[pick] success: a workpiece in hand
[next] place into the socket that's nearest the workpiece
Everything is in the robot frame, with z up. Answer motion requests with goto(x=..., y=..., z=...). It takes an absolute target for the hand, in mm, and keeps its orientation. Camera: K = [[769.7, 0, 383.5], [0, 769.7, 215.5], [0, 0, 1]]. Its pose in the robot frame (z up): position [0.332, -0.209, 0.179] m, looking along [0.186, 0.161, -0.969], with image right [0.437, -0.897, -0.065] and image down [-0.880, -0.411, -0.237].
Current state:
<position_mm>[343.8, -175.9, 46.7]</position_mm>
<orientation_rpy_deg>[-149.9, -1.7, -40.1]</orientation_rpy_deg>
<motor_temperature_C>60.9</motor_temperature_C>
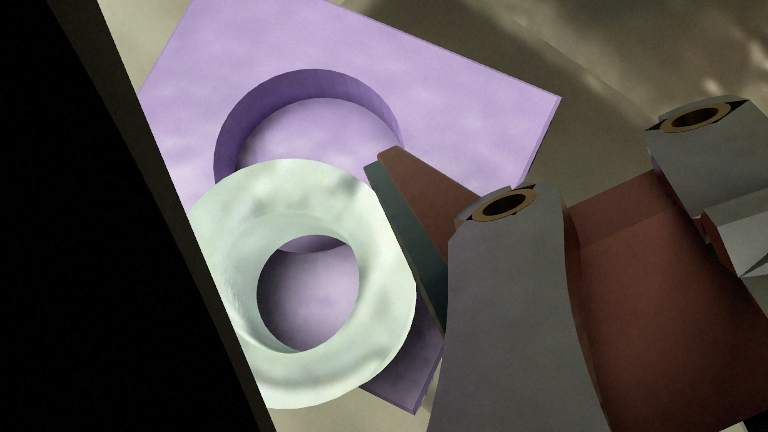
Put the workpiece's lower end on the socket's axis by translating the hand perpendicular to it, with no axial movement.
goto(x=369.3, y=-159.4, z=46.7)
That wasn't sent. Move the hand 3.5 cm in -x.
goto(x=308.8, y=-175.9, z=46.7)
